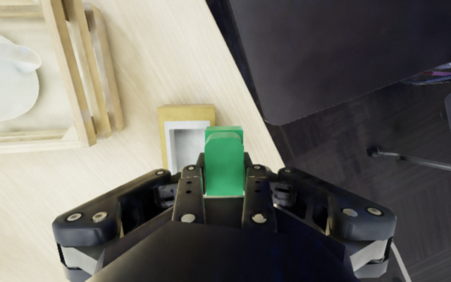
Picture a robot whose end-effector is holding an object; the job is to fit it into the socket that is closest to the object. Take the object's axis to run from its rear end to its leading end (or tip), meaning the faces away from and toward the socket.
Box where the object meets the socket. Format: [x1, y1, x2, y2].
[140, 90, 320, 270]
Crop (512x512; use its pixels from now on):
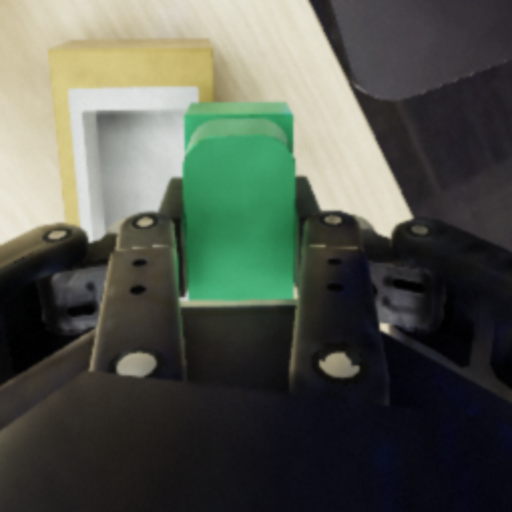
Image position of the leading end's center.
(239, 196)
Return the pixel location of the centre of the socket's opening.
(140, 204)
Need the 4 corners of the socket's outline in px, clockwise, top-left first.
(81, 110), (187, 108), (192, 288), (97, 293)
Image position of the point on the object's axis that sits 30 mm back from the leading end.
(240, 234)
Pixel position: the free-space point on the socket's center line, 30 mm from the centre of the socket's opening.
(130, 246)
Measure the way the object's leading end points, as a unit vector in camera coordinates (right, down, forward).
[-0.01, -0.25, 0.97]
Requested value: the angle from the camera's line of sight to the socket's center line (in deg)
23 deg
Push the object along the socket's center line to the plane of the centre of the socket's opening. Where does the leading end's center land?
(238, 191)
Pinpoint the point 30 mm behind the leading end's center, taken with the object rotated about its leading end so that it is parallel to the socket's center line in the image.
(249, 236)
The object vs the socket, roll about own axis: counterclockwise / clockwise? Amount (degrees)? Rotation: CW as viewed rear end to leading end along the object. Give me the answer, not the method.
Counterclockwise, 1 deg
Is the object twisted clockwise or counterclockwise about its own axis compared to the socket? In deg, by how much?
Counterclockwise, 1 deg
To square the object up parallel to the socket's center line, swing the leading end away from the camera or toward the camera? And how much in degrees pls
Toward, 1 deg
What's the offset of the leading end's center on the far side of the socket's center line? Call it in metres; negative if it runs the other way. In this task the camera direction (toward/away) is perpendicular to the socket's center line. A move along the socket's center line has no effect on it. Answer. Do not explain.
-0.0046
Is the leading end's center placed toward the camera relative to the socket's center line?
Yes
